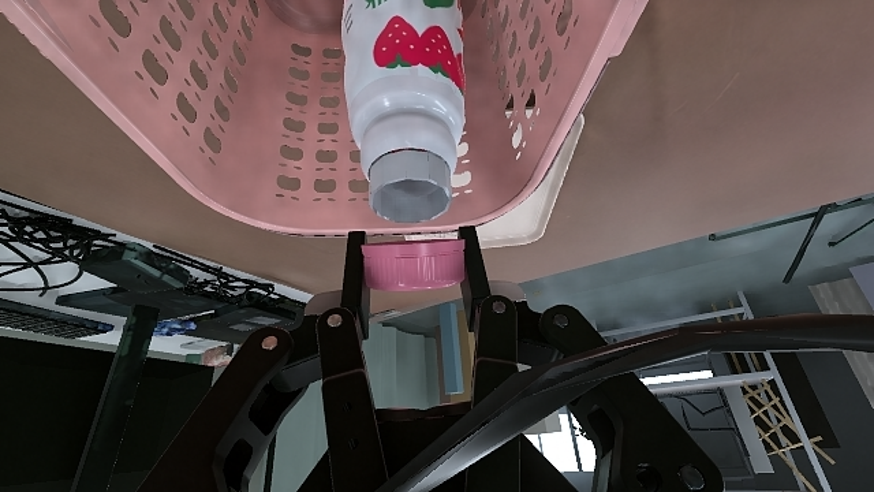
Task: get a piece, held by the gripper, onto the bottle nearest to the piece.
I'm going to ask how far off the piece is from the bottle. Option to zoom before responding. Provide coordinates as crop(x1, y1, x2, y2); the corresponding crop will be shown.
crop(320, 100, 480, 260)
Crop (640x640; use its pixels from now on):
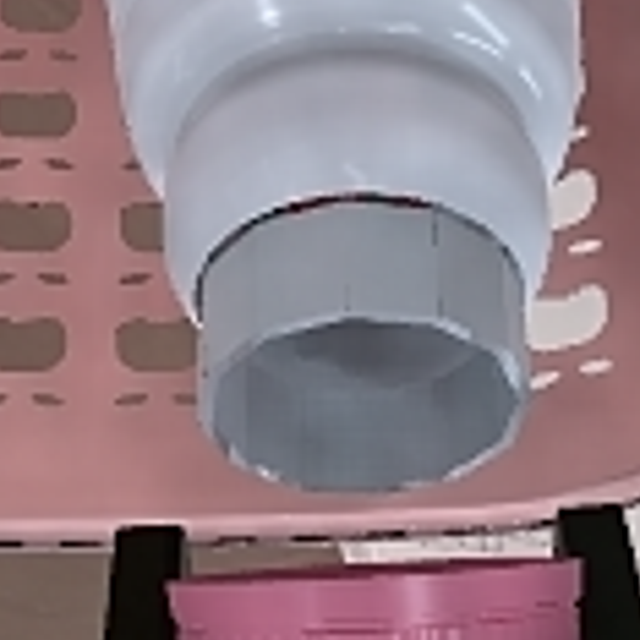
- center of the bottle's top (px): (366, 412)
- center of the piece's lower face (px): (375, 568)
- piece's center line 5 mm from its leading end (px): (378, 619)
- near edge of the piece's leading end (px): (377, 577)
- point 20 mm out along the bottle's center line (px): (373, 586)
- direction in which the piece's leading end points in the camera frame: [-0.05, -1.00, -0.05]
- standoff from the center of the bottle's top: 18.2 mm
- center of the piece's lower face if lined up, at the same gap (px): (373, 569)
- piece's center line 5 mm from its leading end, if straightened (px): (377, 615)
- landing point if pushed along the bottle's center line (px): (368, 411)
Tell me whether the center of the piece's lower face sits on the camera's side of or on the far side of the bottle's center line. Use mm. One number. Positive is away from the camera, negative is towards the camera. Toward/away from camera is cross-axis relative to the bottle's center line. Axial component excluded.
-0.2
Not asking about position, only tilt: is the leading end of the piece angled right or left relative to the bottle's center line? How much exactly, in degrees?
1 degree left
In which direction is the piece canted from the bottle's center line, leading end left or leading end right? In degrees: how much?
1 degree left
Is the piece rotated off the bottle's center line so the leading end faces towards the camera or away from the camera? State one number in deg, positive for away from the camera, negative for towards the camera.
-29
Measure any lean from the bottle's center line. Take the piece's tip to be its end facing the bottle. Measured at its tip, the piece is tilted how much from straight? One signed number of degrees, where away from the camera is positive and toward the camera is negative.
-29°
